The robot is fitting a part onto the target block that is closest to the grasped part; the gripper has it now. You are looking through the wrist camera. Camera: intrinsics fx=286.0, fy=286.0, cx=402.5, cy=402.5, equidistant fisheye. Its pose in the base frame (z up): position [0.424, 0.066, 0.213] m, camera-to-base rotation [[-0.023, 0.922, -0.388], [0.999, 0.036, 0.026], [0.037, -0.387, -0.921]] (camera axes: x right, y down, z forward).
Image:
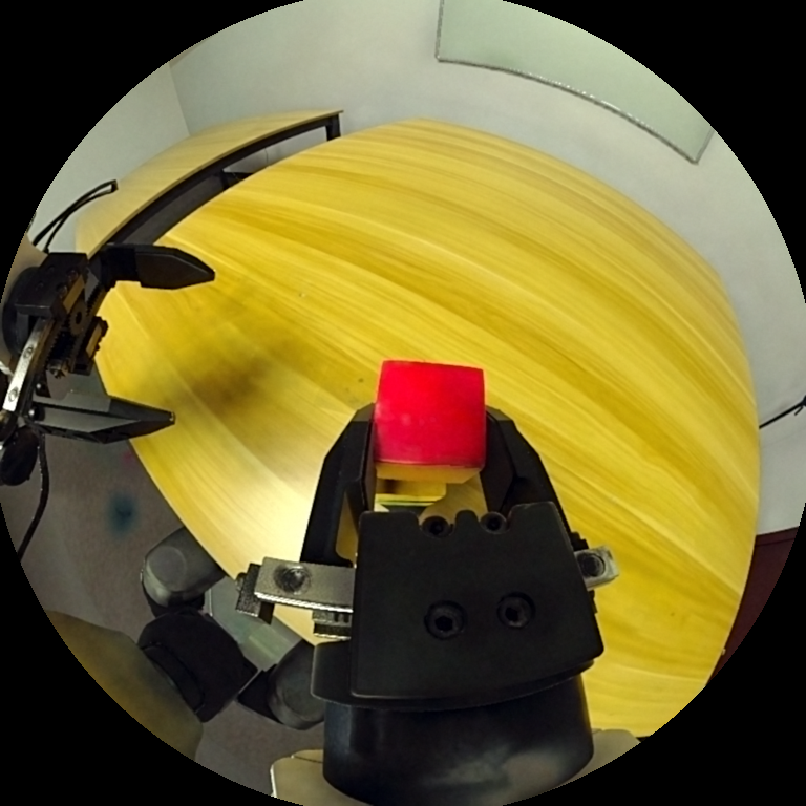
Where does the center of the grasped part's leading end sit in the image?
[423, 440]
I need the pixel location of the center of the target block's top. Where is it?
[406, 455]
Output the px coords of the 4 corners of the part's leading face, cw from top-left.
[386, 399], [464, 406], [462, 484], [377, 477]
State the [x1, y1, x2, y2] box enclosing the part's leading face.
[377, 399, 464, 484]
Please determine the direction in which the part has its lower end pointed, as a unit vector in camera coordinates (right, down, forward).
[-0.02, 0.38, 0.92]
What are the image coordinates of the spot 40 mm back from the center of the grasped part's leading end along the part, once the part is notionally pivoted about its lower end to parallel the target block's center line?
[434, 410]
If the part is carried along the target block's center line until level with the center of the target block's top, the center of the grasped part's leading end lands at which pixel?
[422, 441]
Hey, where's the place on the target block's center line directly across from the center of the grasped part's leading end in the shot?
[406, 455]
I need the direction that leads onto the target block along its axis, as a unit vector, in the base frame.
[0.00, 0.00, -1.00]
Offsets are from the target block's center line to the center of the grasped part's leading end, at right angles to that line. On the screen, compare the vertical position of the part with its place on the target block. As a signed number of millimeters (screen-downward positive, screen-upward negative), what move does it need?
+7.1 mm
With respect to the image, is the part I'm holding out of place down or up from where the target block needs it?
up
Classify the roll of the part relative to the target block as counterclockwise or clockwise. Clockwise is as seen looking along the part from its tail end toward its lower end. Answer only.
clockwise
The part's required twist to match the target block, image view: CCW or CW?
CCW
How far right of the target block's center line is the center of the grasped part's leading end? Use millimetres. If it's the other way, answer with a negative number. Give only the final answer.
7.7
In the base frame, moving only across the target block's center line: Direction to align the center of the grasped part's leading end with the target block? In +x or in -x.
+x
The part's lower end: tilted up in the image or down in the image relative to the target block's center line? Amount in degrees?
0°
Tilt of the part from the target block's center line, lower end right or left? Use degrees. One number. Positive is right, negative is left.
1
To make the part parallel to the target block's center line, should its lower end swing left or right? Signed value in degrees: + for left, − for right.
1
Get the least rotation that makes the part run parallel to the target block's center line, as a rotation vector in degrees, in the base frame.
[-1, 0, 0]
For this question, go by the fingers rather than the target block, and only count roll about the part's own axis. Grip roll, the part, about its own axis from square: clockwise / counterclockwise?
clockwise
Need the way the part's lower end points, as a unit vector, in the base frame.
[-0.01, 0.02, -1.00]
